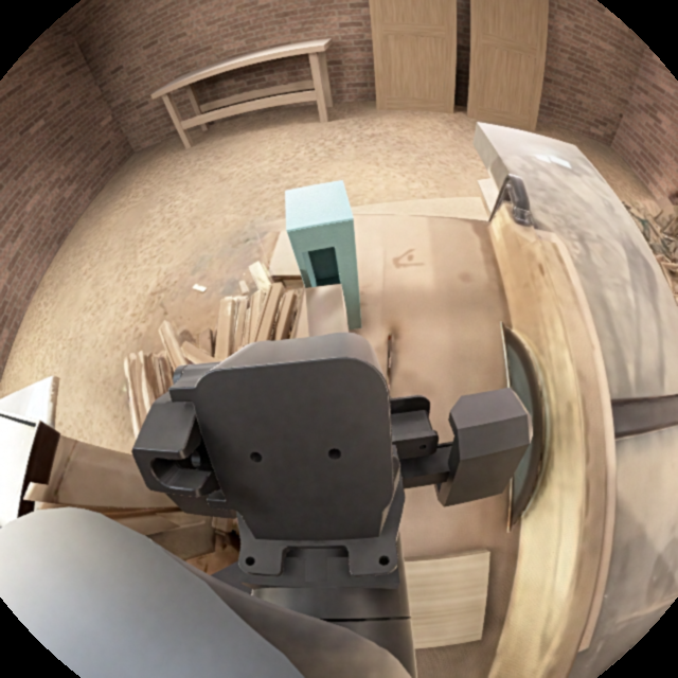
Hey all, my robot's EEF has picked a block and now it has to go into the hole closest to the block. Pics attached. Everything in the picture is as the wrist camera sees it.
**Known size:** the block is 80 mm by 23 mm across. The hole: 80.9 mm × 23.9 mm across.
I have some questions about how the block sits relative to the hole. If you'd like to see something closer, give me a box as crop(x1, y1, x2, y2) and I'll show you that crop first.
crop(220, 170, 420, 370)
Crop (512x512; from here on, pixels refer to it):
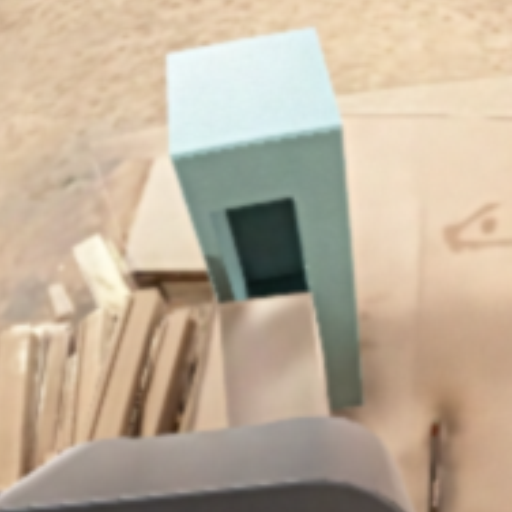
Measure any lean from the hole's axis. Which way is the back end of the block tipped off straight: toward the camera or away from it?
The back end is tipped away from the camera.
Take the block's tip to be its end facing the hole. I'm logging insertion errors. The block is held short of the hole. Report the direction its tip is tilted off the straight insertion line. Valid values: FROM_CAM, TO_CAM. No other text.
TO_CAM
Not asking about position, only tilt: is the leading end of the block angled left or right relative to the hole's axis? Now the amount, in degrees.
3° right
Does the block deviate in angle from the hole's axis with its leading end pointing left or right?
Right
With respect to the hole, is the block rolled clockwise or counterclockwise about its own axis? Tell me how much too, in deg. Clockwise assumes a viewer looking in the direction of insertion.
0°
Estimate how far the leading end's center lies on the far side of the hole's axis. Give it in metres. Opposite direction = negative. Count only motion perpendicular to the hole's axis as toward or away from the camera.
-0.0052
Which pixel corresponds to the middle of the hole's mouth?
[271, 291]
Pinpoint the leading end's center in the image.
[279, 337]
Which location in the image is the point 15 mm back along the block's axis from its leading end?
[284, 386]
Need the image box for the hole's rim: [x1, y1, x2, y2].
[208, 196, 319, 363]
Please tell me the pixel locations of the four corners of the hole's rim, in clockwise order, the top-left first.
[208, 212], [294, 196], [319, 352], [254, 363]
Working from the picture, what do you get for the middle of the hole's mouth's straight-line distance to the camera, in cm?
24.1 cm
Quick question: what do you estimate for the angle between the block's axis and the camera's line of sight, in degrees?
75
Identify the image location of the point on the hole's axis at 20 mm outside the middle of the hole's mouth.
[279, 342]
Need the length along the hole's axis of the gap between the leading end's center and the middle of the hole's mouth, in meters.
0.0217
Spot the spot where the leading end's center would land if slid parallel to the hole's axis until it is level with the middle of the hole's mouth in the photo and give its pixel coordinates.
[271, 280]
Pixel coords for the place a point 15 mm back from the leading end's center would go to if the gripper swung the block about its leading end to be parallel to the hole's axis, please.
[286, 379]
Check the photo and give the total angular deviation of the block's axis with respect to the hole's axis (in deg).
20
